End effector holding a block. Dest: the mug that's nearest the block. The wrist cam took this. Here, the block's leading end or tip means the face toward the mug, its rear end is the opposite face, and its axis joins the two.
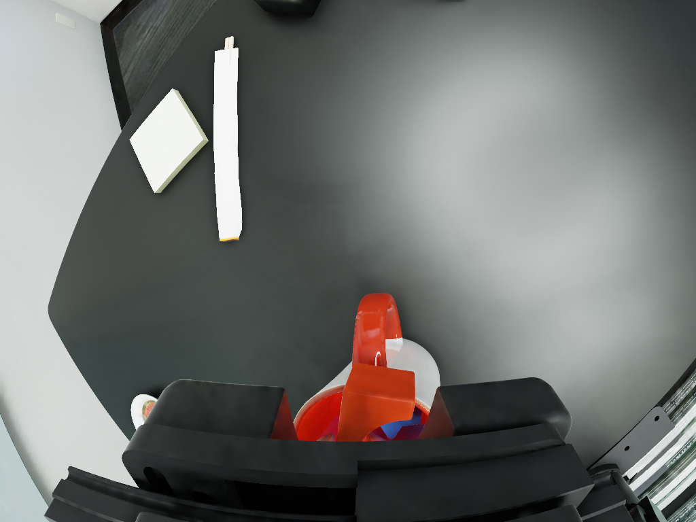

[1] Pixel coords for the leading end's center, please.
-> (375, 419)
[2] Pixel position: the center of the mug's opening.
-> (368, 457)
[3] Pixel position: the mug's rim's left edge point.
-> (296, 430)
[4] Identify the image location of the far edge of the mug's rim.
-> (349, 505)
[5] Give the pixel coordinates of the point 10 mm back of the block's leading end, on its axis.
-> (373, 429)
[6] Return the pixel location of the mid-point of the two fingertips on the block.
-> (348, 440)
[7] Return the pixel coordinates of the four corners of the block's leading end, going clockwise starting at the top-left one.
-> (354, 361), (415, 370), (393, 467), (340, 458)
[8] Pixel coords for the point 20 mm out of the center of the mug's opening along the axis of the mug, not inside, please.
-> (359, 479)
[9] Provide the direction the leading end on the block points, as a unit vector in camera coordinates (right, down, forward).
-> [0.17, -0.11, 0.98]
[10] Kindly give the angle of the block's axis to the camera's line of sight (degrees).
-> 32 degrees
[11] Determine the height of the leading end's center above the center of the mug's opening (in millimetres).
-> 2.0 mm
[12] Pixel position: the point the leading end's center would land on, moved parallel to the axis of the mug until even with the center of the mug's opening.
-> (376, 417)
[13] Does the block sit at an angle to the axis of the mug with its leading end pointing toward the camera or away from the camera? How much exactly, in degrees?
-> 0 degrees
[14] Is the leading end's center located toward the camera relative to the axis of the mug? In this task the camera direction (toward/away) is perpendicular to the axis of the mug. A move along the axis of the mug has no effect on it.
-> Yes
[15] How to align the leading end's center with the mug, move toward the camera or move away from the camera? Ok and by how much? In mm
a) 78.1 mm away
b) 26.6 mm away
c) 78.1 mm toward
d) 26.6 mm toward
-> b
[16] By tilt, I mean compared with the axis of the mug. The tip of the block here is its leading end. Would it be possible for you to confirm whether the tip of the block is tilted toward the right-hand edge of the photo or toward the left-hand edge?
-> It is tilted toward the left-hand edge.
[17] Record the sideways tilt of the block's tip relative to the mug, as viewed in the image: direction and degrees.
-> Left, 5°
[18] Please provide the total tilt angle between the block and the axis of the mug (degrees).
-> 5 degrees
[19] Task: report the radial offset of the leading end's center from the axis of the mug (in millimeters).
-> 26.8 mm
